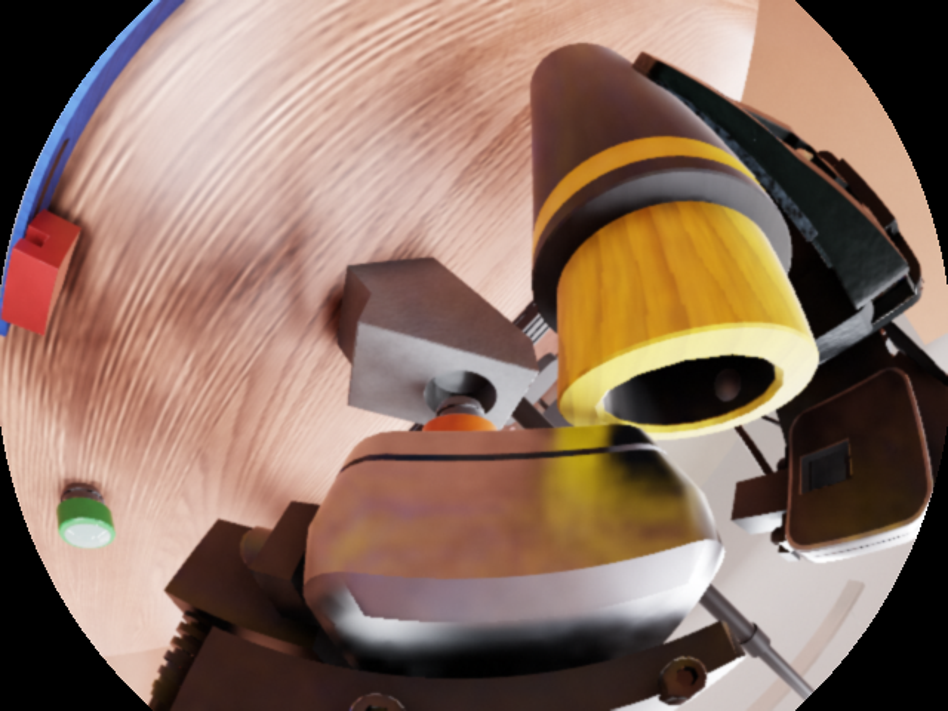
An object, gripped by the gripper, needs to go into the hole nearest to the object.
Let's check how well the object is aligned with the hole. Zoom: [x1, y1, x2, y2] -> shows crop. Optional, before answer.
[370, 310, 520, 460]
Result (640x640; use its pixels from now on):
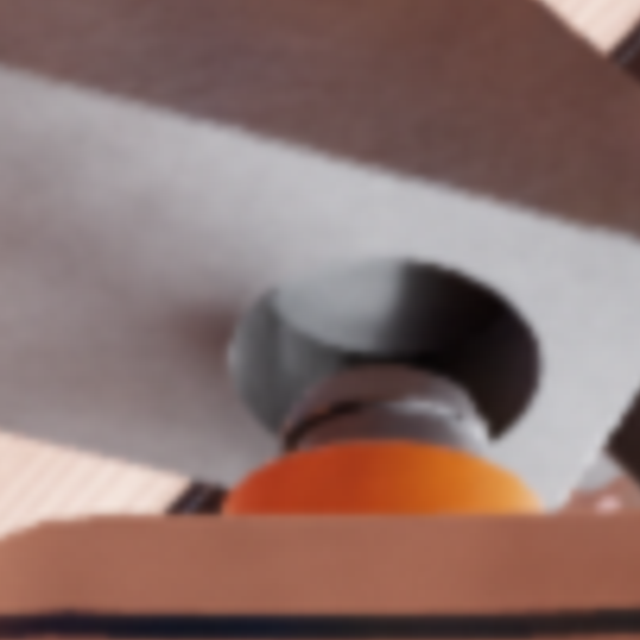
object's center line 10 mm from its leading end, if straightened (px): (383,486)
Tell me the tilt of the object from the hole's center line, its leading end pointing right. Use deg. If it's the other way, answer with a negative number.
-0.9
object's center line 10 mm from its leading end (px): (384,494)
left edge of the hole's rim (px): (230,365)
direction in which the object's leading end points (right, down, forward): [-0.01, -0.74, 0.67]
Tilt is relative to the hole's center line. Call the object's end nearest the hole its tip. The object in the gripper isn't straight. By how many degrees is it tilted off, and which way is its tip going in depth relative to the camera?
8.4°, tip toward the camera
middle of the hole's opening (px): (385,372)
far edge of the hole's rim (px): (382,469)
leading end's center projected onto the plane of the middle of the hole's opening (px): (386,372)
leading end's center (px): (385,412)
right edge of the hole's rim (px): (541,376)
